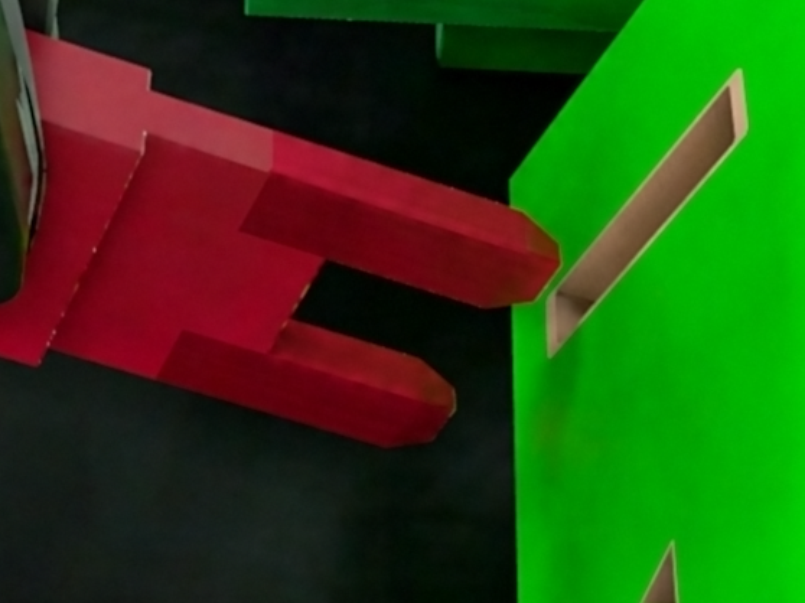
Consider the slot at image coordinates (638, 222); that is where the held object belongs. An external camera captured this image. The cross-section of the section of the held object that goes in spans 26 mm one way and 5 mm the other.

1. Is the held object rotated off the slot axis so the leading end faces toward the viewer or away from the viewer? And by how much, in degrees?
0.2° away
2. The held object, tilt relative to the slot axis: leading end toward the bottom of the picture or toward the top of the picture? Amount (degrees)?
1.2° down
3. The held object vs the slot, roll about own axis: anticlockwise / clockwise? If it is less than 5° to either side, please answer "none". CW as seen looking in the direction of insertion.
Anticlockwise
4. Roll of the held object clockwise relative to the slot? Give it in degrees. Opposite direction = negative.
-6.6
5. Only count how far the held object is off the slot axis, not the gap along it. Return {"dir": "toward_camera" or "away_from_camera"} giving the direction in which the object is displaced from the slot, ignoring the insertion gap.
{"dir": "away_from_camera"}
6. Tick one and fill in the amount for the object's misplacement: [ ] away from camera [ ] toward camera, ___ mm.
Away from camera, 13 mm
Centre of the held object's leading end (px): (494, 347)
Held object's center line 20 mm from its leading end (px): (275, 279)
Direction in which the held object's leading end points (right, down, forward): [0.94, 0.27, 0.18]
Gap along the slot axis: 3 mm
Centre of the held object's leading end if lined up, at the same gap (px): (602, 211)
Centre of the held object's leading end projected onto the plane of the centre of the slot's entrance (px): (527, 356)
